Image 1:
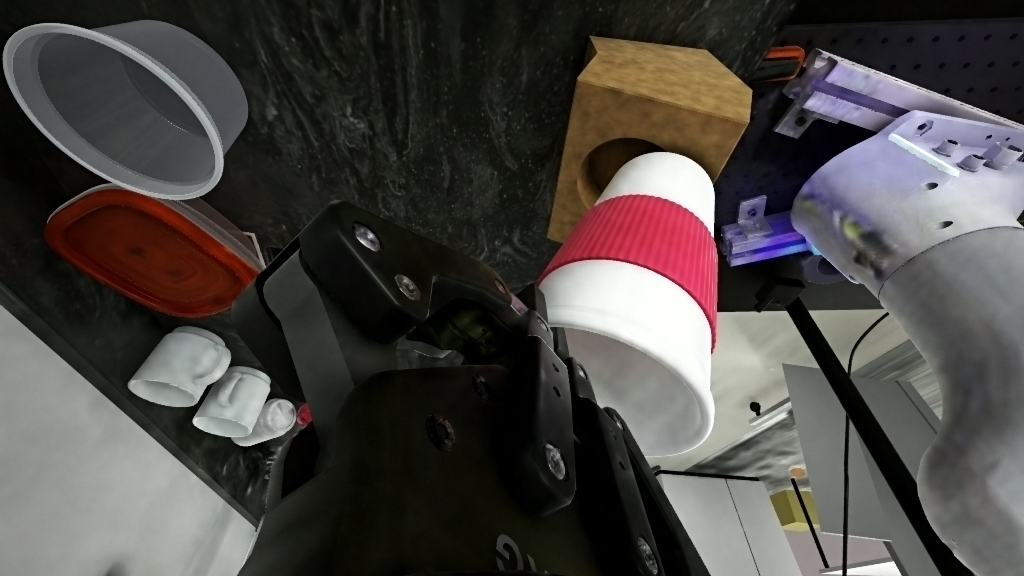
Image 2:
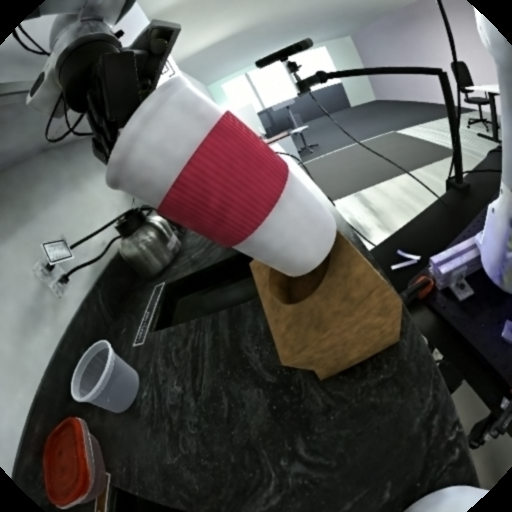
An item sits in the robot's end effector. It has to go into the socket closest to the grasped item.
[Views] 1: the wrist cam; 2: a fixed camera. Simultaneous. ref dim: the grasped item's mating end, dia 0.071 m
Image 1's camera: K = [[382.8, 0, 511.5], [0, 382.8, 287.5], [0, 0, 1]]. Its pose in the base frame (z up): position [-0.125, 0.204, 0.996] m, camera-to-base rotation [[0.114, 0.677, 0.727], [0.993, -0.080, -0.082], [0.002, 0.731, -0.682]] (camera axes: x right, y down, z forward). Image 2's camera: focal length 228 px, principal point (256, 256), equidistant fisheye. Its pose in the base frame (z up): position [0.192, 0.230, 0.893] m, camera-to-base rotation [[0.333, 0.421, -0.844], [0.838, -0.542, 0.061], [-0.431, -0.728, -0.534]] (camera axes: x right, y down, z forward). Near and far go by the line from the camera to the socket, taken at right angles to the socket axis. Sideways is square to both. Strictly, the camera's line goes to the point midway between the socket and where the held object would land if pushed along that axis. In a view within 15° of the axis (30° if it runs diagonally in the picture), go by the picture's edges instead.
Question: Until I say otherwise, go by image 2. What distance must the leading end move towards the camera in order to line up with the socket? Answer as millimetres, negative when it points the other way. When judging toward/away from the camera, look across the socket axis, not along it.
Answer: -1

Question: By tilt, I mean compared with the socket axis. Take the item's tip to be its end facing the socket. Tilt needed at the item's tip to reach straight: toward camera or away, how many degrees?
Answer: Away, 3°

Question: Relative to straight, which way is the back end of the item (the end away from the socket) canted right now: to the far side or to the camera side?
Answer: Far side

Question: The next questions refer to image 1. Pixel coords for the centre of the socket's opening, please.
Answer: (627, 187)

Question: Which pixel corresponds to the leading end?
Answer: (658, 198)

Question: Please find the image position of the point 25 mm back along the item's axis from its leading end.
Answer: (651, 219)

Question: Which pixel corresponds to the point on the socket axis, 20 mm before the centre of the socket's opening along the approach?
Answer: (620, 203)

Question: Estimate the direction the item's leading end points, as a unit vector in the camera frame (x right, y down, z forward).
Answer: [0.42, -0.66, 0.63]

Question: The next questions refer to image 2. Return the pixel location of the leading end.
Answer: (306, 242)

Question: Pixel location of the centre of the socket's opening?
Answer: (296, 266)

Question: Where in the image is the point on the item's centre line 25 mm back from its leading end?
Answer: (287, 228)

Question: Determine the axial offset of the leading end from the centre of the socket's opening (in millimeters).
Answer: 8

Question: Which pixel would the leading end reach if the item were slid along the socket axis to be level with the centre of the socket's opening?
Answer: (311, 246)

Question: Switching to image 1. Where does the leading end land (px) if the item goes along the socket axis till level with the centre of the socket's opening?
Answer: (660, 192)
